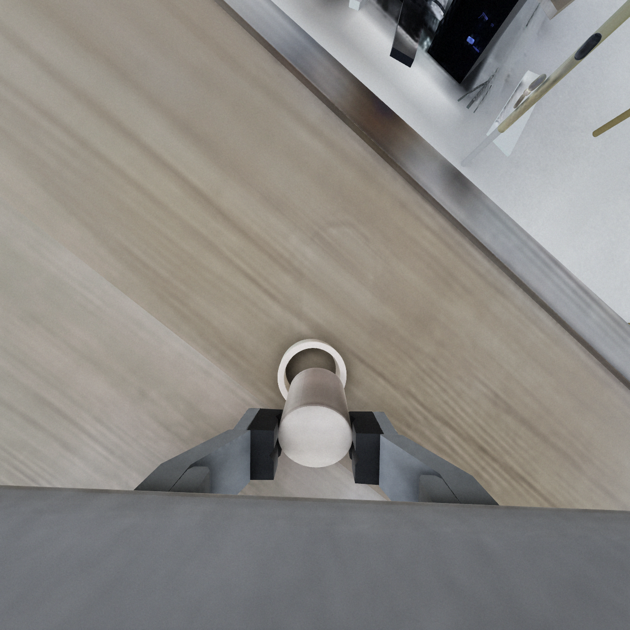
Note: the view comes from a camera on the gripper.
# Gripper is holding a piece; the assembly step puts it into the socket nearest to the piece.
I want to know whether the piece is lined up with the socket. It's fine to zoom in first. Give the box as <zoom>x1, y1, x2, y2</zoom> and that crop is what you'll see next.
<zoom>240, 300, 400, 460</zoom>
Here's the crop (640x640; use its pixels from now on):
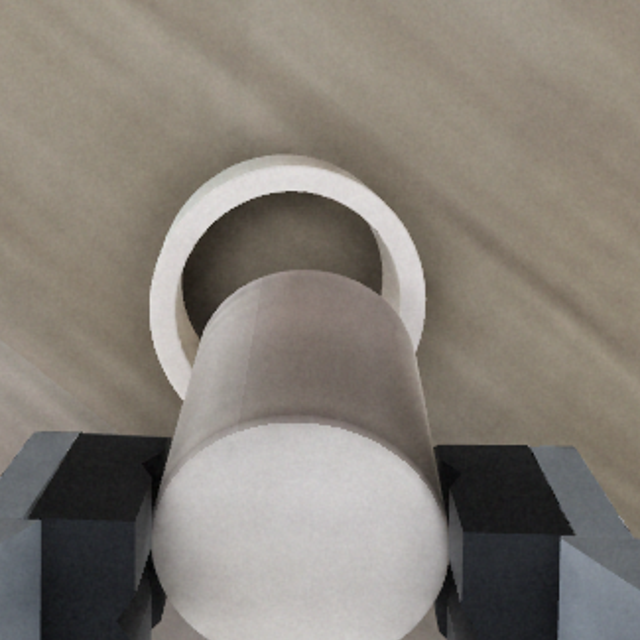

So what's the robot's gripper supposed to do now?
Tilt the piece's rear end 10.4° right and 11.6° towards the camera, pivoting on its leading end. Move the piece 5.7 mm towards the camera. Then guide it straight in.

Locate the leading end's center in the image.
(306, 366)

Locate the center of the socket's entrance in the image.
(290, 306)

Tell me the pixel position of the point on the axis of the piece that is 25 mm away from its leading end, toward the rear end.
(300, 519)

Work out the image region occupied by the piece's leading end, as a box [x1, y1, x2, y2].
[198, 266, 416, 459]

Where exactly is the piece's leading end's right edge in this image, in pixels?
(414, 346)

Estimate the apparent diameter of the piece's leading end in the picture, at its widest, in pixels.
218 px

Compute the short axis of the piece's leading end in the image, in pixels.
191 px

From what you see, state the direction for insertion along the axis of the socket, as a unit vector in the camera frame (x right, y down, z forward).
[-0.09, 0.01, 1.00]

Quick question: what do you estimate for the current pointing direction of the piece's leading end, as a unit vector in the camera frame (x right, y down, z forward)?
[0.03, -0.22, 0.97]

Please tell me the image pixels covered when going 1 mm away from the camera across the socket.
6.9

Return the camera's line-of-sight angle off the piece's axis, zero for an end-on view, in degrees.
35.1°

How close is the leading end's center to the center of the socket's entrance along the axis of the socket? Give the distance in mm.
8.1 mm

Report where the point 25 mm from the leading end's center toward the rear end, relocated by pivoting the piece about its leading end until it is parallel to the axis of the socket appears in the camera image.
(331, 463)

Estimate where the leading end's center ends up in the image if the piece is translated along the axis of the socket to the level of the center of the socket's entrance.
(300, 344)
